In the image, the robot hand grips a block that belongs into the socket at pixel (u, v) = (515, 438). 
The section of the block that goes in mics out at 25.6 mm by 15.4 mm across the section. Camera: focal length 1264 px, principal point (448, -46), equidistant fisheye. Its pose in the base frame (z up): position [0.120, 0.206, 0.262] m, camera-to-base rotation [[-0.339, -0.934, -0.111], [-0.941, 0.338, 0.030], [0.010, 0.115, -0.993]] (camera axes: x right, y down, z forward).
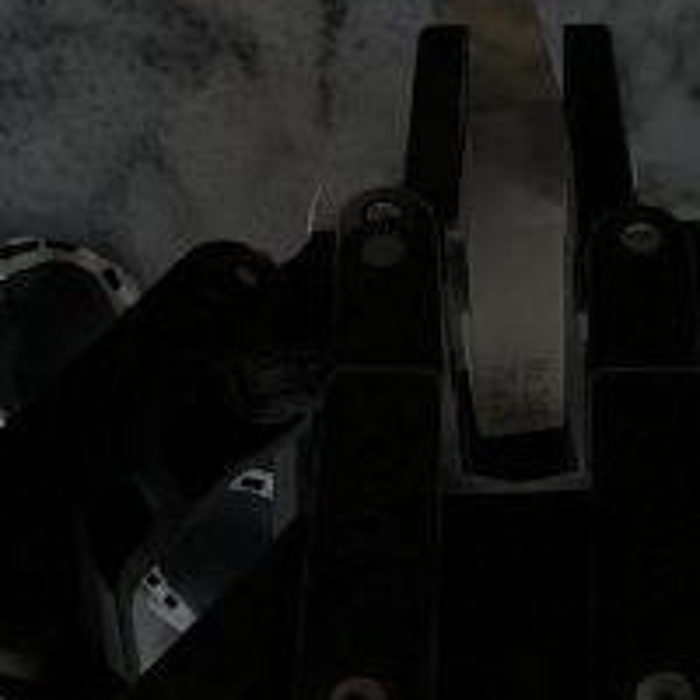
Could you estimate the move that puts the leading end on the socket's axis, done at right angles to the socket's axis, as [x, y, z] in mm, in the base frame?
[-4.9, 1.8, 9.4]
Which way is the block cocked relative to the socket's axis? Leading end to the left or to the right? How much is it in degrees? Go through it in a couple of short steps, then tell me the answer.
Leading end at (511, 377)
50 mm back along its center line: (492, 182)
If it were straight, that would be at (495, 186)
The difference has a component of 2.6 px to the left
At about 6.67 px/mm, that's 2.6 / 6.67 = 0.4 mm
Its back end leans asin(0.4 / 50) = 0° that way
Answer: 0°
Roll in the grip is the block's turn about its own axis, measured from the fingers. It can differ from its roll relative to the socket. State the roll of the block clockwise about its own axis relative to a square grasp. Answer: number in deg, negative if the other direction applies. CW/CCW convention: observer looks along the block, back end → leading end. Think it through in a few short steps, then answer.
Across its leading end, its midline runs from (470, 383) to (553, 371)
Square in the fingers, that would run from (470, 379) to (553, 375)
So it's rolled about 8° anticlockwise
Answer: -8
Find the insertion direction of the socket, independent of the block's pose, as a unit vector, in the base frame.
[-0.85, 0.21, -0.48]
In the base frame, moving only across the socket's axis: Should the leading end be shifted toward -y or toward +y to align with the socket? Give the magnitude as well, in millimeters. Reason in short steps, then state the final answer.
Move to the right ≈ -0.3 mm, along [-0.25, -0.97, 0.02]
Move away from the viewer ≈ -10.7 mm, along [0.46, -0.14, -0.87]
y: -0.3 × -0.97 + -10.7 × -0.14 = 1.8 mm
Answer: +y, 1.8 mm
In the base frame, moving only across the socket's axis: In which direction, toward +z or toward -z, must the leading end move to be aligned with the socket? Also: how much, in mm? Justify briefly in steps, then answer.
Move to the right ≈ -0.3 mm, along [-0.25, -0.97, 0.02]
Move away from the viewer ≈ -10.7 mm, along [0.46, -0.14, -0.87]
z: -0.3 × 0.02 + -10.7 × -0.87 = 9.3 mm
Answer: +z, 9.3 mm
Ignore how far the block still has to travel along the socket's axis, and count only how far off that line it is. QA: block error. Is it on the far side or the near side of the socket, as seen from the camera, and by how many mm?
Far side, 10.7 mm
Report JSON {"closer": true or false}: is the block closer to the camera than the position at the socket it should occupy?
{"closer": false}
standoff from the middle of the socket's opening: 3.5 mm
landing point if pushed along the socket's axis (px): (512, 388)
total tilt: 1°
